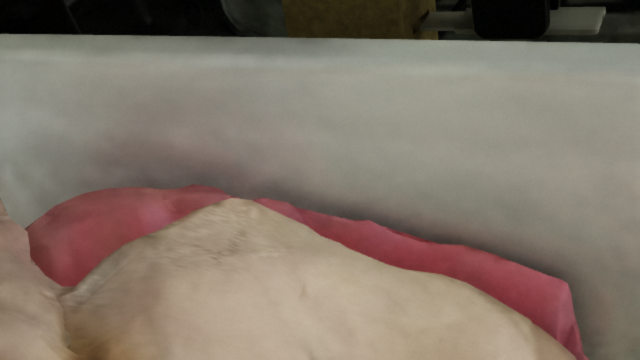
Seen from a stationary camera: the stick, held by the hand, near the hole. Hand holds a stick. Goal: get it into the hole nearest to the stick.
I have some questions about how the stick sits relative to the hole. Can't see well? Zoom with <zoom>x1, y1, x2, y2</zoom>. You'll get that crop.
<zoom>360, 0, 610, 250</zoom>
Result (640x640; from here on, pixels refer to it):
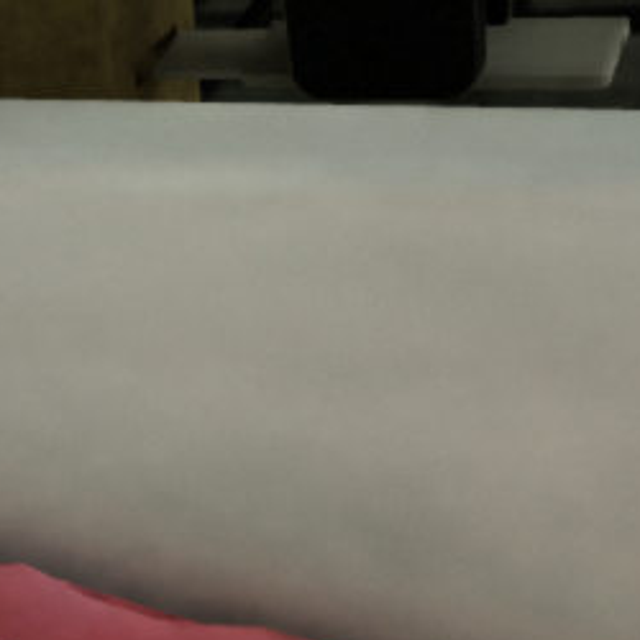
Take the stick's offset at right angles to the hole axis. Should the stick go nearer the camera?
No
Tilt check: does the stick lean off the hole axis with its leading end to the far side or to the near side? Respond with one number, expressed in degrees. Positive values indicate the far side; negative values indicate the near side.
0
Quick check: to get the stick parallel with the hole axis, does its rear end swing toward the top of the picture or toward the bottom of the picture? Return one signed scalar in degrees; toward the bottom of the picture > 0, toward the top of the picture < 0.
0
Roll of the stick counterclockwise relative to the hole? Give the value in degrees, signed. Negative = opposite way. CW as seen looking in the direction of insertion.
7
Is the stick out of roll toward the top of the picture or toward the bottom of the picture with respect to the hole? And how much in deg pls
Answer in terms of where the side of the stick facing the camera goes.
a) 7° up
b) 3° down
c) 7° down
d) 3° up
c
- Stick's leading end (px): (166, 54)
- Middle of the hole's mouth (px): (157, 55)
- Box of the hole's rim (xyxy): [133, 22, 179, 89]
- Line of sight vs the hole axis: 70°
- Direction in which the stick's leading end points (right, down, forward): [-0.89, -0.08, 0.45]
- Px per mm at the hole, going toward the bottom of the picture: 7.8
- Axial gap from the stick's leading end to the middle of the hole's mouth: 2.3 mm
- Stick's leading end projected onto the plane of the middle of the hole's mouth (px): (149, 54)
